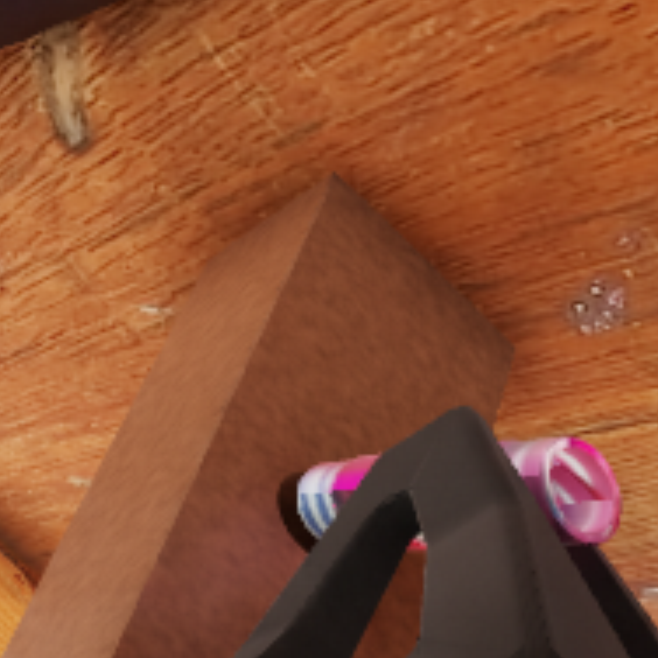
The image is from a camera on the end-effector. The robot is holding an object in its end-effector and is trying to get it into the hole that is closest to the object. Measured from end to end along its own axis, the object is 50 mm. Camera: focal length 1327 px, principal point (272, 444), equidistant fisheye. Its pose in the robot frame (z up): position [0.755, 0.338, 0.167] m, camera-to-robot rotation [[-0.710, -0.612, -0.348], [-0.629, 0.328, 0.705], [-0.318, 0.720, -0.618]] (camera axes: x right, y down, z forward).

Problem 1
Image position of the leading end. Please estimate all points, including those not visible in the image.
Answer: (334, 505)
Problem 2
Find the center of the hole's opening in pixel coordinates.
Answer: (319, 517)
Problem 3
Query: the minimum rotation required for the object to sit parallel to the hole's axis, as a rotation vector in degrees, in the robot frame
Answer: [19, 0, 0]
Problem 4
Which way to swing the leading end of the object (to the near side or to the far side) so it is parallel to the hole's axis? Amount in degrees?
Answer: 16° to the near side
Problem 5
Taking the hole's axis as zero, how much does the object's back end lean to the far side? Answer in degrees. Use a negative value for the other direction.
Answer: -16
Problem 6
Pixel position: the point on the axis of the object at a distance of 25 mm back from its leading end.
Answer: (444, 499)
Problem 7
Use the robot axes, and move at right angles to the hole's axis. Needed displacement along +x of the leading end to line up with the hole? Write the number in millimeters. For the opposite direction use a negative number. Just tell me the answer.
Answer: -0.8
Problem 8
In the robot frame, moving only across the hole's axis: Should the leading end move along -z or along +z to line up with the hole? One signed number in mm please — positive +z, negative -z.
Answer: 0.0
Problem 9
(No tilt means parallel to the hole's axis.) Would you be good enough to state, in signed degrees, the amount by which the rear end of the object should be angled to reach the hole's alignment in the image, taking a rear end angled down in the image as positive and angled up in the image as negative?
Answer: -11°
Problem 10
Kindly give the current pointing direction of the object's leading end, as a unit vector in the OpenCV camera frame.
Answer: [-0.49, 0.07, 0.87]
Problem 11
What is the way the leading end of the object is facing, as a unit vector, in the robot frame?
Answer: [0.00, 0.94, -0.33]
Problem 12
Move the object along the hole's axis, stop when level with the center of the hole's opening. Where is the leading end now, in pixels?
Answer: (315, 514)
